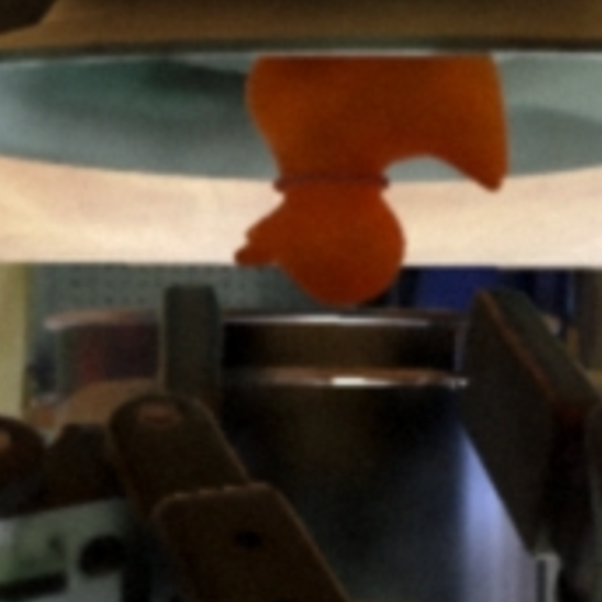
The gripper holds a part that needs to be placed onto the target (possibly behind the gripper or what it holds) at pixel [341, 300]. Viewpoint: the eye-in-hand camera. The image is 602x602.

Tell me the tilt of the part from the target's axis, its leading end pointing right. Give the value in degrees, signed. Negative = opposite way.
-1
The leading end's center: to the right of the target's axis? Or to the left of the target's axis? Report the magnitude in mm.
Left, 9 mm
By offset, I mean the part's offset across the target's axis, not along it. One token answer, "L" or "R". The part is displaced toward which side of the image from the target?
L
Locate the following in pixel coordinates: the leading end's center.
(294, 319)
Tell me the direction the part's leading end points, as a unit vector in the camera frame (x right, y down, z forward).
[0.01, -1.00, 0.06]
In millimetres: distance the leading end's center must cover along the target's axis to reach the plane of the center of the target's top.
4 mm
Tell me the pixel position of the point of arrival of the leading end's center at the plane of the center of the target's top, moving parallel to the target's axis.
(294, 299)
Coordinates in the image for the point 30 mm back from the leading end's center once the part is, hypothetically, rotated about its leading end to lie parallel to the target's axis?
(292, 476)
